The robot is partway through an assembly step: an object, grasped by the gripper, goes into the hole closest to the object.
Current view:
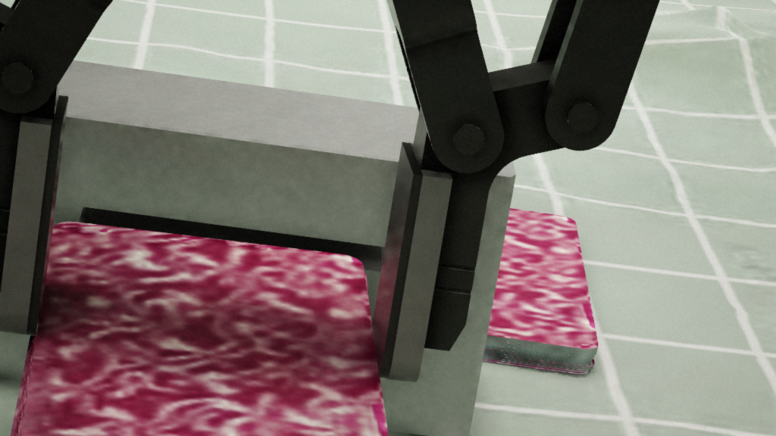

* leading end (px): [210, 247]
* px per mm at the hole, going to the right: 5.1
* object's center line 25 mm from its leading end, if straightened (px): [202, 296]

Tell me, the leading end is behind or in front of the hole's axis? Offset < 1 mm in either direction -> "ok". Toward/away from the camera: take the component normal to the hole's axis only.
in front

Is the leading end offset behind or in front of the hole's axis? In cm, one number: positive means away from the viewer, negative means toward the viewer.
-0.38
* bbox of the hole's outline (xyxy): [77, 206, 388, 272]
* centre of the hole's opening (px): [233, 239]
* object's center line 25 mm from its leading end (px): [208, 304]

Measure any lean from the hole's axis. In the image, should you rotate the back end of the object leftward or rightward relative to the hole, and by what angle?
Leftward, 3°

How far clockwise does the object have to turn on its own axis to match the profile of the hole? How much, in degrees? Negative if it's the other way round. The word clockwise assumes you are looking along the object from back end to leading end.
-1

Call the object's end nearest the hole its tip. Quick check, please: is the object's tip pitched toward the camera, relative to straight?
Yes

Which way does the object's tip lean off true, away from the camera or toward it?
Toward
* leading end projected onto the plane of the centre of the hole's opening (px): [214, 218]
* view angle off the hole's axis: 21°
